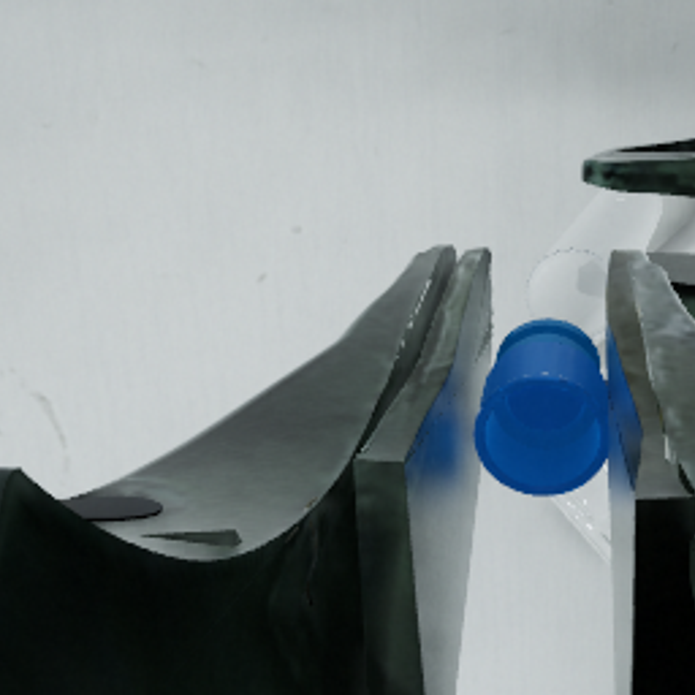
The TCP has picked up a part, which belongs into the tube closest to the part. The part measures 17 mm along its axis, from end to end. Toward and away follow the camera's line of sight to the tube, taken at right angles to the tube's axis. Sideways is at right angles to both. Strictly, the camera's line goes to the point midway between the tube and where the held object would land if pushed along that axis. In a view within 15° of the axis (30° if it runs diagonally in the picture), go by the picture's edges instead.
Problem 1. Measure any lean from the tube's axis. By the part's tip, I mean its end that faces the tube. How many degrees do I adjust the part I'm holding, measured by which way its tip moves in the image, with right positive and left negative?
11°

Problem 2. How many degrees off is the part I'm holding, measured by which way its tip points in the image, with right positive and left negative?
-11°

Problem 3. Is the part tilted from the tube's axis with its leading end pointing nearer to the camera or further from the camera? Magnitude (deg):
5° nearer

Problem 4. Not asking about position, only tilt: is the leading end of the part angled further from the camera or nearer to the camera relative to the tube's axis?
nearer

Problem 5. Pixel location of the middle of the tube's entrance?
(573, 295)

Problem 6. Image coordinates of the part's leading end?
(548, 360)

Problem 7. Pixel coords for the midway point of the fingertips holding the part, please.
(548, 205)

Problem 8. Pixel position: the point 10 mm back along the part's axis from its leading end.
(544, 405)

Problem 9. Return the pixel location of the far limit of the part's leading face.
(522, 400)

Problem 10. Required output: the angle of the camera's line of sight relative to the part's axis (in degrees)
26

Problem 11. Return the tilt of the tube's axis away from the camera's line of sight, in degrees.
16

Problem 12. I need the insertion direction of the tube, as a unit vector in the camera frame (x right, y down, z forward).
[0.16, -0.29, 0.94]

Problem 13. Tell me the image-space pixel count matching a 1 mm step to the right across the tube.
8.0

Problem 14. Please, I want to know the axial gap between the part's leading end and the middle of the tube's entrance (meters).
0.0290

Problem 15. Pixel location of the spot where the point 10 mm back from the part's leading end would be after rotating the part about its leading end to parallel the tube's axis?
(531, 388)

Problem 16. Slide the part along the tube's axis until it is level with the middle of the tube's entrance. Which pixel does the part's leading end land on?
(585, 297)
